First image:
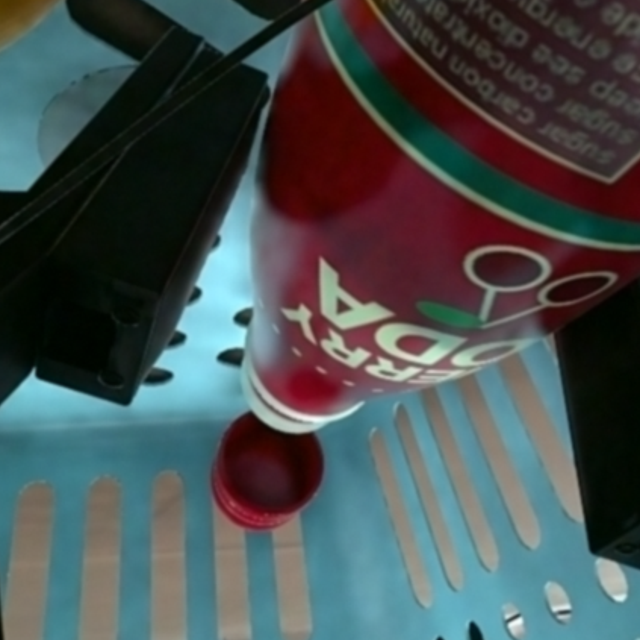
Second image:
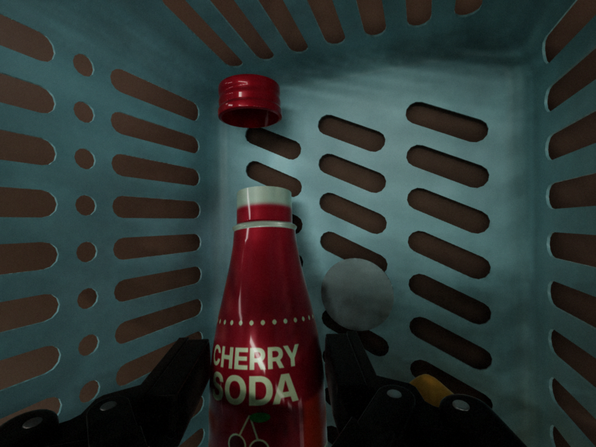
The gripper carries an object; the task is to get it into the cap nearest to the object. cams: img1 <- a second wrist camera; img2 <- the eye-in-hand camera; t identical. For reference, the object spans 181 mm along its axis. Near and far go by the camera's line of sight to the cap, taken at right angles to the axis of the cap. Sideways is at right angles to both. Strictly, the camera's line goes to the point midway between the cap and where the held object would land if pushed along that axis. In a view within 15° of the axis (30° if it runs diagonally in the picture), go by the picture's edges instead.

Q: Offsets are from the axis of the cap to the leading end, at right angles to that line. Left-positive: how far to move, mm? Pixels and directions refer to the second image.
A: 5 mm
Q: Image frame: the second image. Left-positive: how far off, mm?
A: -5 mm
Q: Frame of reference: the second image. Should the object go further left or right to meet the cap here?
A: left
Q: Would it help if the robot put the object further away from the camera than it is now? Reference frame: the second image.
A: No
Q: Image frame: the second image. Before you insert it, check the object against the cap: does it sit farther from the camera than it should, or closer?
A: Farther
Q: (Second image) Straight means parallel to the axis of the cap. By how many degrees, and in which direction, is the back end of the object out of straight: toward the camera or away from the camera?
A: 10°, toward the camera
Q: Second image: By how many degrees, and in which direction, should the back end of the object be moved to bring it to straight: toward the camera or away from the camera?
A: 10°, away from the camera
